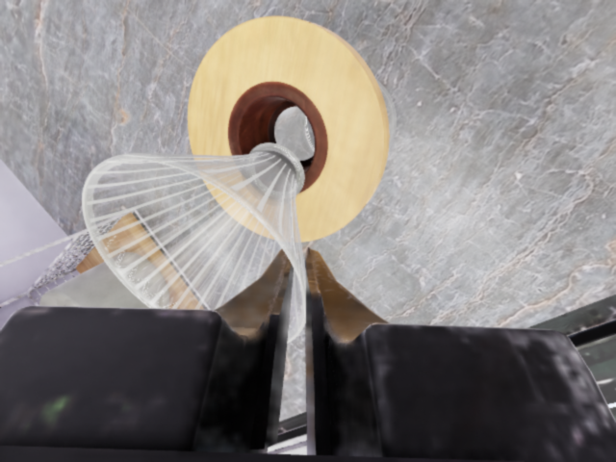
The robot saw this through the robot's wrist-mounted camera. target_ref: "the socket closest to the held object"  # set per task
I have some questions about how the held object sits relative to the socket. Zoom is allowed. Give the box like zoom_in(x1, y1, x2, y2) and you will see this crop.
zoom_in(110, 50, 380, 320)
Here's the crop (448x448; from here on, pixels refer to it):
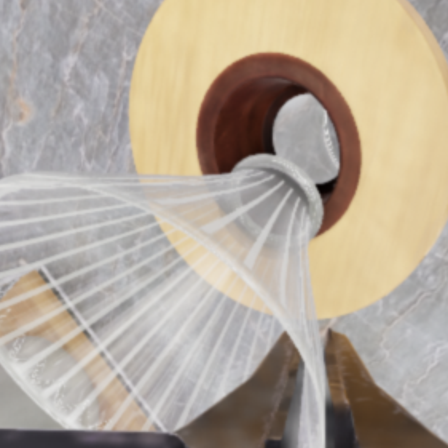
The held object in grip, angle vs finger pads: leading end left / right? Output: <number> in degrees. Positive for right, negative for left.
20
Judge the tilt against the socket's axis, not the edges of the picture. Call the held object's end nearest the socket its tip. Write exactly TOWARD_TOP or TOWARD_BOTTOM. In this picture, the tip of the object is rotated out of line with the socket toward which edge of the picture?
TOWARD_TOP
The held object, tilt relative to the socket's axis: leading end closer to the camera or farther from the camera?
closer
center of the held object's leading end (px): (275, 201)
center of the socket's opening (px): (273, 153)
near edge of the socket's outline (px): (333, 126)
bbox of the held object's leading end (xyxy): [229, 152, 324, 245]
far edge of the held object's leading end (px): (238, 215)
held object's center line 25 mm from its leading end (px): (240, 242)
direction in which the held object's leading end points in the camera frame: [0.35, -0.60, 0.72]
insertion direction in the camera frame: [0.40, -0.37, 0.84]
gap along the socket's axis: 8 mm
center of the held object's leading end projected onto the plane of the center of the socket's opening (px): (287, 195)
